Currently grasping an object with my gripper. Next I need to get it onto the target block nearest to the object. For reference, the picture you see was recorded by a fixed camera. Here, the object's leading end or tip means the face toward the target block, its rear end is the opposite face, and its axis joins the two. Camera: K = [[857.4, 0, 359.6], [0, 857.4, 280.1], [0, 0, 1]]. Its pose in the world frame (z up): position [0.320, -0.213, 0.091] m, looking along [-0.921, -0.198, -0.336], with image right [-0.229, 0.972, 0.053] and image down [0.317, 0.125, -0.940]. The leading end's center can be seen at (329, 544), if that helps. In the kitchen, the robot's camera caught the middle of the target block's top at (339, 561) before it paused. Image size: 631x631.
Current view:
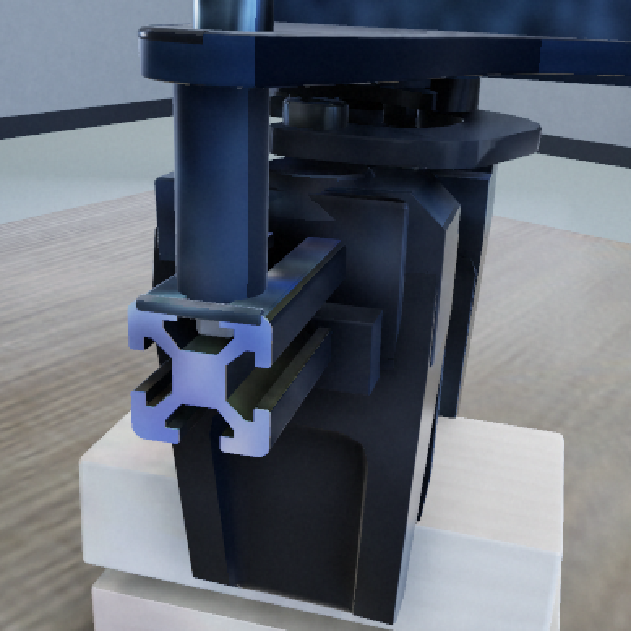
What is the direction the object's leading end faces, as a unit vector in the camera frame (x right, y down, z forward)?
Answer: [-0.07, 0.95, 0.32]
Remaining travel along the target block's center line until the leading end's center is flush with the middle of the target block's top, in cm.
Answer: 0.19 cm
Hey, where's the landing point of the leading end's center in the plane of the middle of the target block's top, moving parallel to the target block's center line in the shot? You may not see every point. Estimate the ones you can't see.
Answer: (328, 555)
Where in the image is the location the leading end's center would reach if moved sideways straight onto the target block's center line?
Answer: (340, 549)
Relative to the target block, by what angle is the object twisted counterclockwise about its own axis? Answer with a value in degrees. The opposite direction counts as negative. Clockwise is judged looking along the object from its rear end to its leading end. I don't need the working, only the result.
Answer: 0.3
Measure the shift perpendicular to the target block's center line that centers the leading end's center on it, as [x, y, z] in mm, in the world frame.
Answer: [0.6, 1.8, 0.0]
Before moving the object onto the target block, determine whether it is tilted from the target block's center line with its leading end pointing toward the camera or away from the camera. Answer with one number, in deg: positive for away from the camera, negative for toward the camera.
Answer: -1.1
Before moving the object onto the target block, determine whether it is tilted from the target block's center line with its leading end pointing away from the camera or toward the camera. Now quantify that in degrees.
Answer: Toward, 1.1 degrees
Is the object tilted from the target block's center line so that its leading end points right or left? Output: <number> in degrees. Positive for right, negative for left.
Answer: -0.9
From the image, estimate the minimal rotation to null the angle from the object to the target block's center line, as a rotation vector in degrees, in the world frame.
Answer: [1, 1, 0]
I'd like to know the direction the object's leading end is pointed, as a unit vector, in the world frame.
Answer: [0.02, -0.01, -1.00]
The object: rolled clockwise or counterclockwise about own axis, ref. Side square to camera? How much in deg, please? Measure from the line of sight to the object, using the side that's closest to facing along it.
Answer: Clockwise, 12.5 degrees
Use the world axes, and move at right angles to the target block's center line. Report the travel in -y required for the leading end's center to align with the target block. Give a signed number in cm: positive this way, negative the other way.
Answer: -0.18
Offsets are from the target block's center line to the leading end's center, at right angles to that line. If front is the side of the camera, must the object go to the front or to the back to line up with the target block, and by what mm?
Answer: To the front, 1.0 mm.
